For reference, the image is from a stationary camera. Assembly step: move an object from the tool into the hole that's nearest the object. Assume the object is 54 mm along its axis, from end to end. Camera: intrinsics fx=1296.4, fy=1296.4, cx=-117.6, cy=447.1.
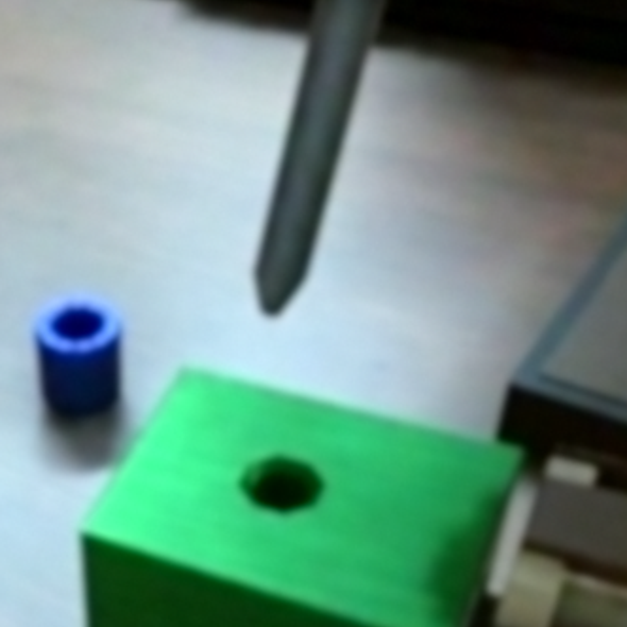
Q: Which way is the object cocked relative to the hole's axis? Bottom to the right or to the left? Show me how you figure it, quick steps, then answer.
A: Bottom at [270, 314]
20 mm back along its center line: [326, 95]
If it were straight, that would be at [285, 102]
The difference has a component of 40.5 px to the right
At about 14.04 px/mm, that's 40.5 / 14.04 = 2.9 mm
Its tail end leans asin(2.9 / 20) = 8° that way, so its bottom points to the left
=> left
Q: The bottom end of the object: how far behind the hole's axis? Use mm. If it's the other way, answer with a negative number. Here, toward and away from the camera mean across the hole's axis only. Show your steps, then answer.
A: Bottom at [270, 314], hole at [281, 484]
Gap along the axis ≈ 26.2 mm
Pushed straight in, it lands at [255, 524]
Its miss has a component of 42.1 px toward the viewer
Scale that way ≈ 7.2 px/mm
Offset = 42.1 / 7.2 = 5.8 mm
=> -5.8
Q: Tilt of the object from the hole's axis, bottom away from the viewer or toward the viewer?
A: toward
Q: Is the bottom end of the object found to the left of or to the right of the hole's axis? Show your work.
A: Bottom at [270, 314], hole at [281, 484]
Gap along the axis ≈ 26.2 mm
Pushed straight in, it lands at [255, 524]
Its miss has a component of 22.8 px to the left
Scale that way ≈ 10.44 px/mm
Offset = 22.8 / 10.44 = 2.2 mm
=> left
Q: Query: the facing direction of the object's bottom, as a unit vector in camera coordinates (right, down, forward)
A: [-0.01, 0.75, 0.66]
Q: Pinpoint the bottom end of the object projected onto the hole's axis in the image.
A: [299, 274]
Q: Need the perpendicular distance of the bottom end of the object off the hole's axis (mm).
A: 6.2 mm
